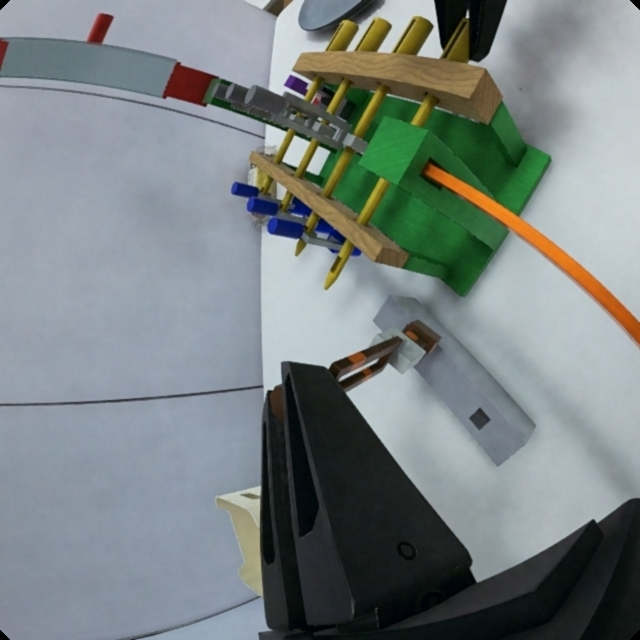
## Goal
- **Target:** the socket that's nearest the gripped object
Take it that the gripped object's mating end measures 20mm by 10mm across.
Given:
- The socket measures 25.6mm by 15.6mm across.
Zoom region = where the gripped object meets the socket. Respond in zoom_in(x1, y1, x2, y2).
zoom_in(340, 250, 510, 420)
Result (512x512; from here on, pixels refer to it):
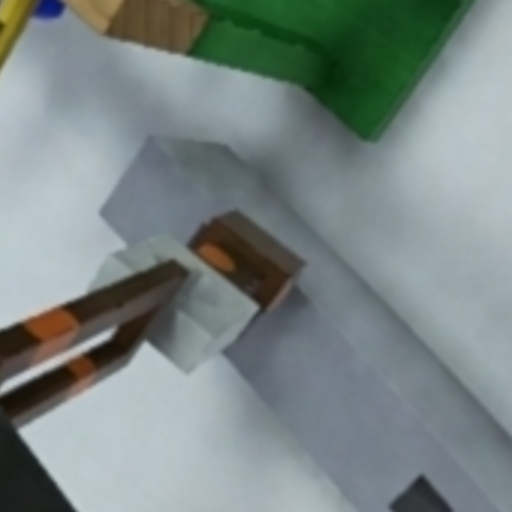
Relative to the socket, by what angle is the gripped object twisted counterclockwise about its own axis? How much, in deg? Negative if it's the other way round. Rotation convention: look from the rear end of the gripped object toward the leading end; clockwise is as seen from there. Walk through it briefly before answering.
Across its leading end, its midline runs from [224, 226] to [295, 282]
Matched to the socket, that would run from [225, 224] to [294, 284]
So it's rolled about 4° counterclockwise
So: 4
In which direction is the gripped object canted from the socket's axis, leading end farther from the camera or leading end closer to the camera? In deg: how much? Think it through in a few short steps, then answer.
Leading end at [259, 253]
50 mm back along its center line: [171, 301]
If it were straight, that would be at [122, 262]
The difference has a component of 41.9 px closer to the camera
At about 4.74 px/mm, that's 41.9 / 4.74 = 8.8 mm
Its rear end leans asin(8.8 / 50) = 10° that way, so its leading end points farther from the camera
So: 10° farther
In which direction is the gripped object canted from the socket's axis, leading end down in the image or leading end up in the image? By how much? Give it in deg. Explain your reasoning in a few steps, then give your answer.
Leading end at [259, 253]
50 mm back along its center line: [171, 301]
If it were straight, that would be at [122, 262]
The difference has a component of 43.0 px down in the image
At about 5.87 px/mm, that's 43.0 / 5.87 = 7.3 mm
Its rear end leans asin(7.3 / 50) = 8° that way, so its leading end points up in the image
So: 8° up
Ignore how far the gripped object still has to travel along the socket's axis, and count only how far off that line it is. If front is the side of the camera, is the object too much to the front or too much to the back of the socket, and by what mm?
Too much to the front, 16.8 mm.
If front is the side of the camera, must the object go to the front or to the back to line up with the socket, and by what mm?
To the back, 16.8 mm.
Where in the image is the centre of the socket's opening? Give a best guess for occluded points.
[219, 282]
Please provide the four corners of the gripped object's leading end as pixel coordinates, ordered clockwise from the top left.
[236, 208], [308, 263], [282, 300], [212, 244]
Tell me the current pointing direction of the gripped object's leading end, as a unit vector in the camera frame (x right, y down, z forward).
[0.60, -0.12, 0.79]
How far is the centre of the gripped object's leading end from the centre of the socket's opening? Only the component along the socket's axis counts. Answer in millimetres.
10.0 mm
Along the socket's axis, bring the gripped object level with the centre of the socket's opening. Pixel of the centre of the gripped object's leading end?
[280, 252]
